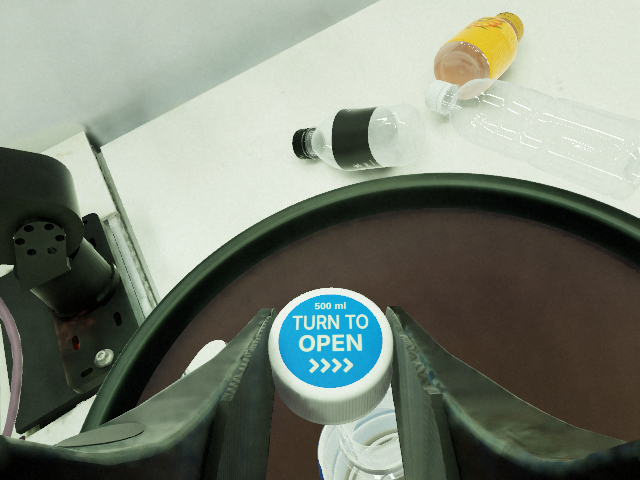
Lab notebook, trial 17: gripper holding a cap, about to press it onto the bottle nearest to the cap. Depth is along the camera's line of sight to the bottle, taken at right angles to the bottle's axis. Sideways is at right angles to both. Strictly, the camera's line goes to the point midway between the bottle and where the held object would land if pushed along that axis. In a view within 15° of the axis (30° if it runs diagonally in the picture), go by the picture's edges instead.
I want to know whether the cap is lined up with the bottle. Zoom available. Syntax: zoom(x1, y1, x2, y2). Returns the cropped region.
zoom(260, 200, 540, 480)
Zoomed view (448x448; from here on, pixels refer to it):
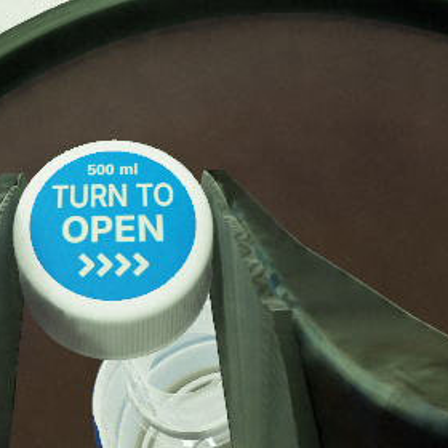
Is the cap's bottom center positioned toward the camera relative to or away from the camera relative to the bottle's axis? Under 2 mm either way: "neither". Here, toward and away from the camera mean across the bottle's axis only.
toward
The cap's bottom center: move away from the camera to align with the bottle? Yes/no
yes
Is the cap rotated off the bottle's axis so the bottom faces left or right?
left
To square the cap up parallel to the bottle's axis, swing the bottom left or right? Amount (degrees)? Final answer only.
10° right
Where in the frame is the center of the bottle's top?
(178, 340)
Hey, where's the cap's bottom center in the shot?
(115, 265)
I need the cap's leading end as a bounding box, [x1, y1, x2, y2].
[20, 182, 212, 360]
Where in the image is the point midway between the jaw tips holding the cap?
(112, 165)
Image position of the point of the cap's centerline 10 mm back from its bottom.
(113, 236)
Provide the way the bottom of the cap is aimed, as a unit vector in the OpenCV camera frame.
[0.05, 0.62, 0.78]
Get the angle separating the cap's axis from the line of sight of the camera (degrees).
25
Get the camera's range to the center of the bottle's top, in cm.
19.1 cm
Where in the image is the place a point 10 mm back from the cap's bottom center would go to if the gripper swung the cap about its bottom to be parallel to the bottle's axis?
(101, 237)
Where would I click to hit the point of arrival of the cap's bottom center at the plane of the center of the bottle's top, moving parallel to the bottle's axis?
(167, 369)
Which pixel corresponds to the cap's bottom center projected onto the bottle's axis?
(130, 231)
